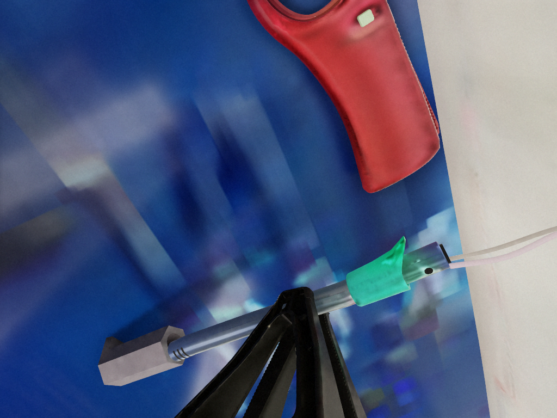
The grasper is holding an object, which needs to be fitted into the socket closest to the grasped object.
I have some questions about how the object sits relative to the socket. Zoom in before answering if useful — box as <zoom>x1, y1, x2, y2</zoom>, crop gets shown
<zoom>140, 300, 240, 400</zoom>
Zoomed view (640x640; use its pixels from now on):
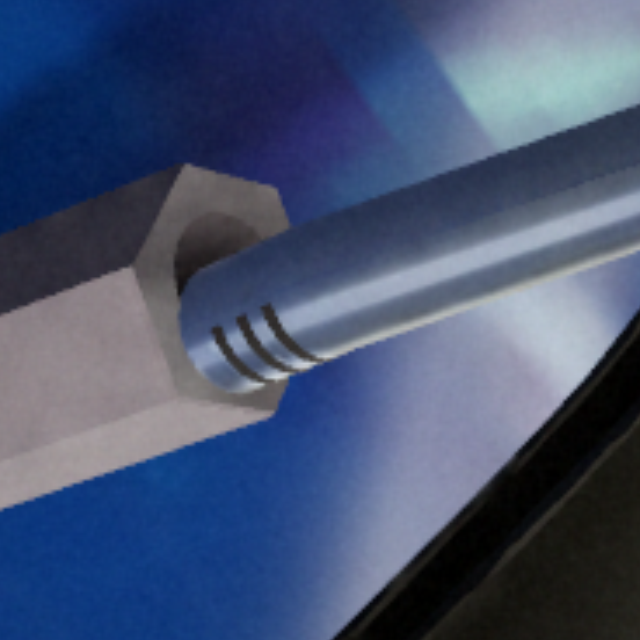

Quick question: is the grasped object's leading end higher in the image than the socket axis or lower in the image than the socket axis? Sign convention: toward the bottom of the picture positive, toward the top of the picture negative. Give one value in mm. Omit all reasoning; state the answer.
2.9

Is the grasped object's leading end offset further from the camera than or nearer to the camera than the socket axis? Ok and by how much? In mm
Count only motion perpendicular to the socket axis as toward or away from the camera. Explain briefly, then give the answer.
Leading end at [216, 333], socket at [229, 287]
Gap along the axis ≈ 1.6 mm
Pushed straight in, it lands at [200, 339]
Its miss has a component of 41.2 px nearer to the camera
Scale that way ≈ 9.39 px/mm
Offset = 41.2 / 9.39 = 4.4 mm
Answer: 4.4 mm nearer
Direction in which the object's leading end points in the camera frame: [-0.85, 0.41, 0.35]
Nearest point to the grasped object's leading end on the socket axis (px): [245, 281]
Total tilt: 0°
